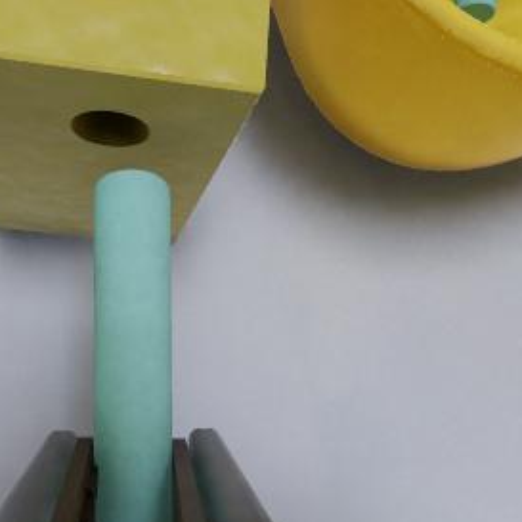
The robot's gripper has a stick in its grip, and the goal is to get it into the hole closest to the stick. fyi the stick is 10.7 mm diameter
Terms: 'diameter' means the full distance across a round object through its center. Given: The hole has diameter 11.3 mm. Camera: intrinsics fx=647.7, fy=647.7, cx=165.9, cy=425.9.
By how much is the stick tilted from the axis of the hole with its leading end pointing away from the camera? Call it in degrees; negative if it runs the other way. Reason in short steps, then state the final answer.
If it were straight, the stick would be seen about 71° from end-on
It's seen about 58° from end-on
Its tail end leans 71 - 58 = 13° closer to the camera, so its leading end points farther from the camera
So: +13
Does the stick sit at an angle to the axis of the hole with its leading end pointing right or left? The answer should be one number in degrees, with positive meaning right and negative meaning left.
-3
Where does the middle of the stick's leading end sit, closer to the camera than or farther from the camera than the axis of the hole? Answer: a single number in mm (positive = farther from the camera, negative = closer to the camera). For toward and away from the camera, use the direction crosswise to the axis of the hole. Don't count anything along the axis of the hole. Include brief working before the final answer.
Leading end at (132,190), hole at (110,129)
Gap along the axis ≈ 9.0 mm
Pushed straight in, it lands at (136,126)
Its miss has a component of 6.0 px closer to the camera
Scale that way ≈ 3.13 px/mm
Offset = 6.0 / 3.13 = 1.9 mm
So: -1.9
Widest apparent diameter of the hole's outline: 80 px
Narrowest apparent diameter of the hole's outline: 35 px
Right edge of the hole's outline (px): (150,133)
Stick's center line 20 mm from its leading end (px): (132,324)
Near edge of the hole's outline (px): (110,111)
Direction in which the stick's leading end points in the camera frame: [-0.02, -0.98, 0.21]
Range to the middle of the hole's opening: 10.2 cm
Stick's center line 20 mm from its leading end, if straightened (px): (123,332)
